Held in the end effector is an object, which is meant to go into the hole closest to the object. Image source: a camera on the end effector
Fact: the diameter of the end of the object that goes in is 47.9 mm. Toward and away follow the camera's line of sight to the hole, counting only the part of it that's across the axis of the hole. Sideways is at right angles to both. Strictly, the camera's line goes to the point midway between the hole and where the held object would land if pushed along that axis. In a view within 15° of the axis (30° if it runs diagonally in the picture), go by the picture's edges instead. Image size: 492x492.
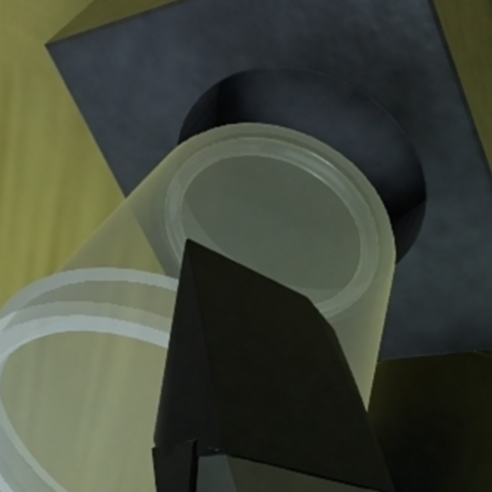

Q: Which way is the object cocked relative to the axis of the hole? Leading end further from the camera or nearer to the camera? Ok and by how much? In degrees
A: 0°
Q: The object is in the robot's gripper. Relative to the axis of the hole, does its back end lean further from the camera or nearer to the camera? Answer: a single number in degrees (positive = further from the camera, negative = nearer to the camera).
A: 0
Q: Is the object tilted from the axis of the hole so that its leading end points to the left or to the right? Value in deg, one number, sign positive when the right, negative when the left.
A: -2
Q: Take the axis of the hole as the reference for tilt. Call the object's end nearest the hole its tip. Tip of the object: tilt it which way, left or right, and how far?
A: 2° to the right
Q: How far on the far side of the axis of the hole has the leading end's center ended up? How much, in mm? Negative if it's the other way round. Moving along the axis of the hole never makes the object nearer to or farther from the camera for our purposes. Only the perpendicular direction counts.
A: -2.3
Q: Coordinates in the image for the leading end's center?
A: (271, 229)
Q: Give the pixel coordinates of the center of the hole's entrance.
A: (296, 184)
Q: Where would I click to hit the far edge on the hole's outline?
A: (247, 268)
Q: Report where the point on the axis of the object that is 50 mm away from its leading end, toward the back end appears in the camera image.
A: (165, 433)
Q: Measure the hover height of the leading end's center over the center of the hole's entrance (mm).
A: 17.6 mm
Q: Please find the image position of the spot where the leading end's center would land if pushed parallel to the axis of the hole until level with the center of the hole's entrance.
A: (301, 176)
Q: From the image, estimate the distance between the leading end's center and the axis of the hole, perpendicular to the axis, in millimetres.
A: 2.3 mm
